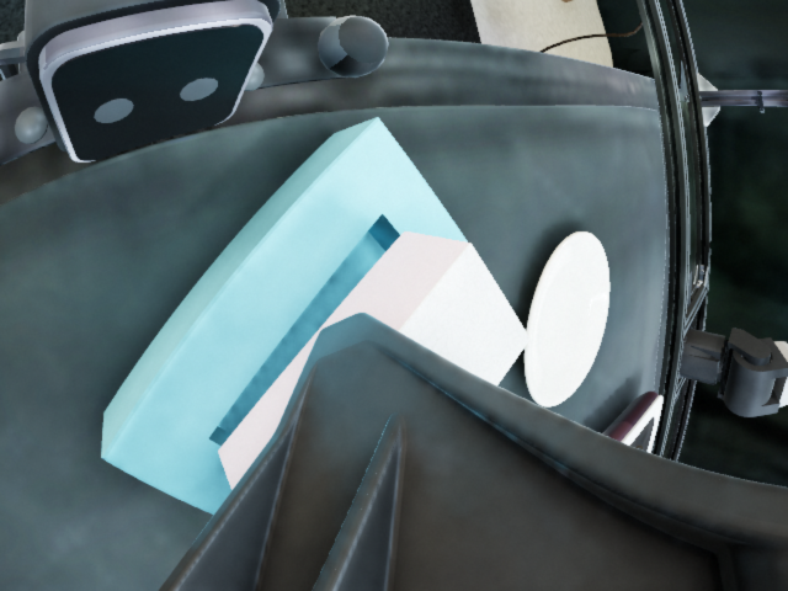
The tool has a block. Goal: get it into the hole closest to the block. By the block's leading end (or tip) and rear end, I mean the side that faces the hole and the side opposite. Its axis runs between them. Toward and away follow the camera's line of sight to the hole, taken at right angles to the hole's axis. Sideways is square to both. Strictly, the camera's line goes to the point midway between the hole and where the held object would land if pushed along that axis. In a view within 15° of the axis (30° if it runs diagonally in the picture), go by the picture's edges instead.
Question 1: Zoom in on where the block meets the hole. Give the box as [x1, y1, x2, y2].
[100, 120, 560, 580]
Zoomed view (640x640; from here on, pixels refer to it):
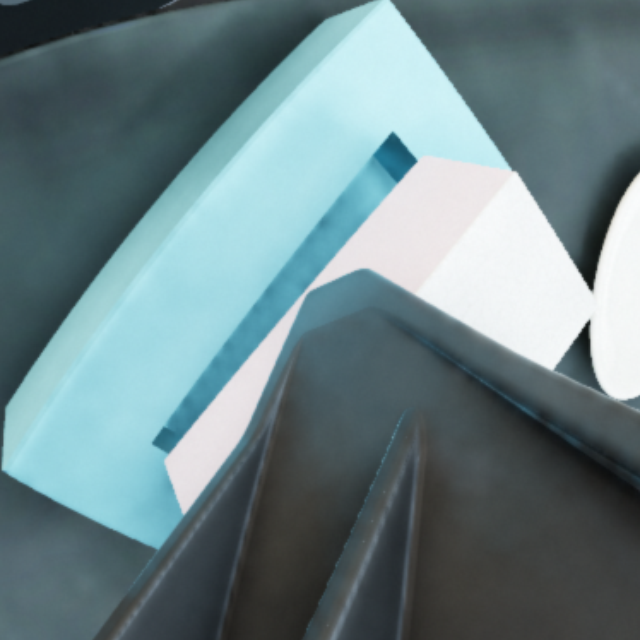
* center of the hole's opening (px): (339, 336)
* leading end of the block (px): (355, 359)
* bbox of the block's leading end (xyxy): [163, 154, 512, 529]
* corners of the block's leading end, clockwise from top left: (423, 154), (512, 271), (300, 529), (163, 460)
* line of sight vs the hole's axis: 35°
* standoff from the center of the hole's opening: 0.005 m
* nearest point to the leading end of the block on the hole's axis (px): (353, 344)
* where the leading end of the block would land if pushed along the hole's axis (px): (341, 351)
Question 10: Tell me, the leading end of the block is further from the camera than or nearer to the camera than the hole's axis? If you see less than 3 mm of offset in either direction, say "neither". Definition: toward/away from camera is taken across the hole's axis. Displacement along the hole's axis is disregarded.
neither
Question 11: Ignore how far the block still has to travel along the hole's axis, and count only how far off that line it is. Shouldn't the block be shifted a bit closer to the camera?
Yes
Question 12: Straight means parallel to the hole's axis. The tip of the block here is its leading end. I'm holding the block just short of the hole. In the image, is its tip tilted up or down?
Up
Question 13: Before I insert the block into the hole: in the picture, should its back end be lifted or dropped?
Lifted
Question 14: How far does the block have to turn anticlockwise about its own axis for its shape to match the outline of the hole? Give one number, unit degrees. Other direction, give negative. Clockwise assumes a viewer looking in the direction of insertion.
1
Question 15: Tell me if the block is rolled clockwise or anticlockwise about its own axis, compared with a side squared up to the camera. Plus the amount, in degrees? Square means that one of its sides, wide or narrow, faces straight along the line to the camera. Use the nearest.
anticlockwise, 1°
